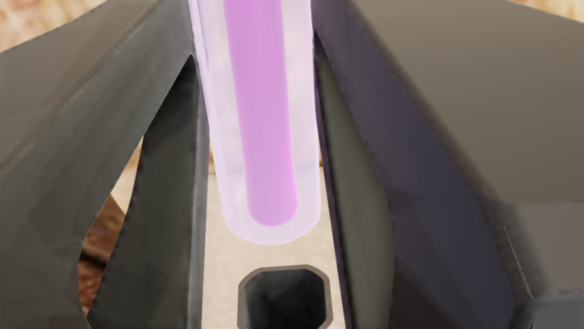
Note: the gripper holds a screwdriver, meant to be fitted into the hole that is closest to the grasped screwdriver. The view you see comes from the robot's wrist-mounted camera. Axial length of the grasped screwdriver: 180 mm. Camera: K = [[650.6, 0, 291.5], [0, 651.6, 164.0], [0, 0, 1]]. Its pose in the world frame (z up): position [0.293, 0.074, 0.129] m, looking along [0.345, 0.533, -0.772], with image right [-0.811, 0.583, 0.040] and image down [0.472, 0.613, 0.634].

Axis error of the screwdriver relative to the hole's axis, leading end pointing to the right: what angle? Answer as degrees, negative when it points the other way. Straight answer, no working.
-1
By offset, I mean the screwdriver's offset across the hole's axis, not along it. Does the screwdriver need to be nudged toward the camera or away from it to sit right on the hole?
Away from it
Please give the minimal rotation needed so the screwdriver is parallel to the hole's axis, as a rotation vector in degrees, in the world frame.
[-1, 0, 1]
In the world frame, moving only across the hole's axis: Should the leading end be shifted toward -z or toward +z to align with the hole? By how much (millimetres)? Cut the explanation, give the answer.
-z, 4.9 mm
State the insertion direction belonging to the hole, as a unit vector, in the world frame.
[0.53, 0.85, 0.00]
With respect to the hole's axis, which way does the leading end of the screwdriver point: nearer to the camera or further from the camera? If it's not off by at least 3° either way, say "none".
none
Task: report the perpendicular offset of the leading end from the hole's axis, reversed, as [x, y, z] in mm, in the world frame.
[0.2, -0.1, -4.9]
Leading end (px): (274, 219)
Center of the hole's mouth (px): (284, 301)
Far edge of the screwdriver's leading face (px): (271, 191)
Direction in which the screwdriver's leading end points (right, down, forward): [0.06, 0.78, 0.63]
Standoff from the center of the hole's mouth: 28.4 mm
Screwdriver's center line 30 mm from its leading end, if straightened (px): (257, 71)
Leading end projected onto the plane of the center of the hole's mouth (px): (286, 320)
